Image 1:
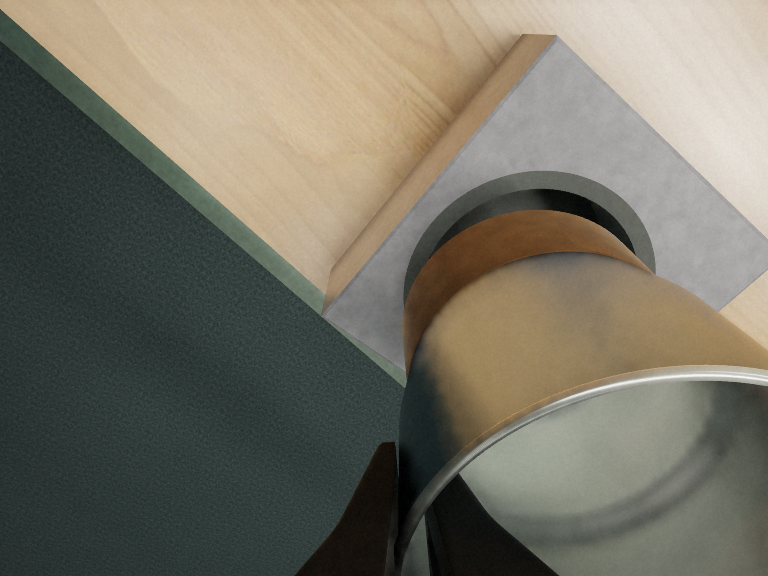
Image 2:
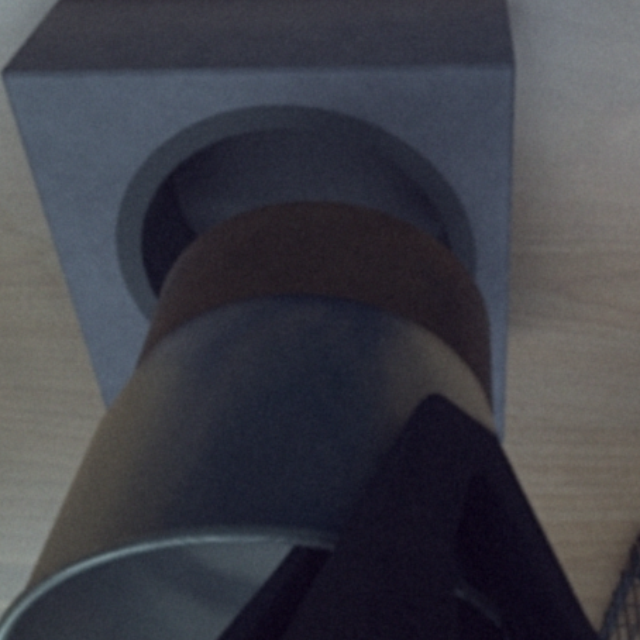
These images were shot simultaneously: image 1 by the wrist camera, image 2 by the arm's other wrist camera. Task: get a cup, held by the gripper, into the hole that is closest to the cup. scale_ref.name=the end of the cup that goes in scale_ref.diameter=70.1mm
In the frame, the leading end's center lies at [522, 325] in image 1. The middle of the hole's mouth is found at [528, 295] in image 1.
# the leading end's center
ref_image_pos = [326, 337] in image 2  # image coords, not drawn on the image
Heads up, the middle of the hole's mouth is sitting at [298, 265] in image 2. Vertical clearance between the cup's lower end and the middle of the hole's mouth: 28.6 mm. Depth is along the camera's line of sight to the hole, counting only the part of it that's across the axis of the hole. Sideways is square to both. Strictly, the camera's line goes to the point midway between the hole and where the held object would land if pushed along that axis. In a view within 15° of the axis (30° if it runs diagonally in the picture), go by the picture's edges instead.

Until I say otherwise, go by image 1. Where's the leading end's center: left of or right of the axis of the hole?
Left
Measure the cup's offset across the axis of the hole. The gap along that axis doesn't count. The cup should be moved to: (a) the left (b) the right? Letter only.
b
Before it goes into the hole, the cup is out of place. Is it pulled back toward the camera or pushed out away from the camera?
Pulled back
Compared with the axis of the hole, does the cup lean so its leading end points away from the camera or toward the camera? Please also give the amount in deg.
0 deg
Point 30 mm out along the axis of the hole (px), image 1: [553, 340]
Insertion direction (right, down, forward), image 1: [0.00, -0.42, 0.91]
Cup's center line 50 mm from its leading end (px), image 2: [297, 528]
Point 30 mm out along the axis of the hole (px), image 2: [282, 350]
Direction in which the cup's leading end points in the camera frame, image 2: [0.00, -0.60, 0.80]
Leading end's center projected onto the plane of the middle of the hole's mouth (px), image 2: [337, 256]
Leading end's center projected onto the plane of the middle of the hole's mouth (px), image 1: [503, 284]
